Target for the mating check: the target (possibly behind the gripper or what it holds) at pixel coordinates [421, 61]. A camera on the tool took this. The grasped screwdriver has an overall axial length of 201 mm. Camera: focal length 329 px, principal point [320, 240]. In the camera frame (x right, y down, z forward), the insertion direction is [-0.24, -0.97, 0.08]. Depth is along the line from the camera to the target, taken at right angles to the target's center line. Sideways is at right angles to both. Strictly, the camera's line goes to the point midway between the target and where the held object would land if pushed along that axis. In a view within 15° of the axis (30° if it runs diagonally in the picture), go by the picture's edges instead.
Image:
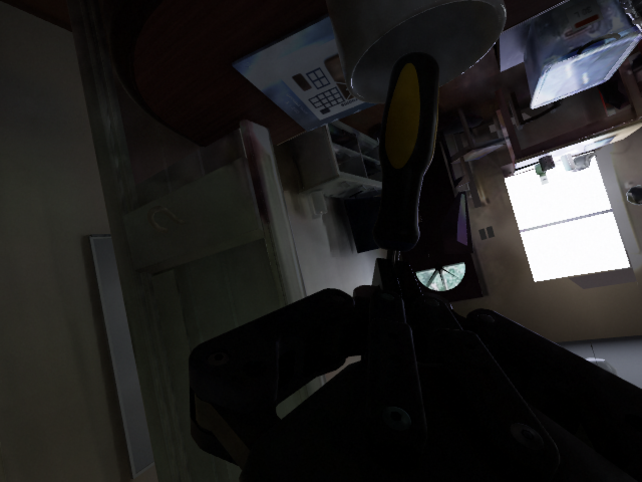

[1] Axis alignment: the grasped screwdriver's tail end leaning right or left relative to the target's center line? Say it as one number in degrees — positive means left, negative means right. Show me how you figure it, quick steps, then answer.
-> Leading end at [416, 59]
50 mm back along its center line: [404, 155]
If it were straight, that would be at [442, 151]
The difference has a component of 36.9 px left
At about 2.12 px/mm, that's 36.9 / 2.12 = 17.4 mm
Its tail end leans asin(17.4 / 50) = 20° that way, so its leading end points right
Final answer: 20

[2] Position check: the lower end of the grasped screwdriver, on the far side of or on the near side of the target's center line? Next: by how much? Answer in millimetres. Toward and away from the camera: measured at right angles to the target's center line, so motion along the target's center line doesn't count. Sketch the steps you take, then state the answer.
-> Leading end at [416, 59], target at [421, 61]
Gap along the axis ≈ 2.2 mm
Pushed straight in, it lands at [415, 55]
Its miss has a component of 8.6 px to the near side
Scale that way ≈ 0.96 px/mm
Offset = 8.6 / 0.96 = 9.0 mm
Final answer: 9.0 mm to the near side

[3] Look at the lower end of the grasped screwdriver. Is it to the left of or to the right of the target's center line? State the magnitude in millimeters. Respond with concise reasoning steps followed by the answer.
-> Leading end at [416, 59], target at [421, 61]
Gap along the axis ≈ 2.2 mm
Pushed straight in, it lands at [415, 55]
Its miss has a component of 4.6 px left
Scale that way ≈ 2.11 px/mm
Offset = 4.6 / 2.11 = 2.2 mm
Final answer: 2.2 mm left

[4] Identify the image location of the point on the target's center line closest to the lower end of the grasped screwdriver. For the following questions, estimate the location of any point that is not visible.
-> [422, 65]
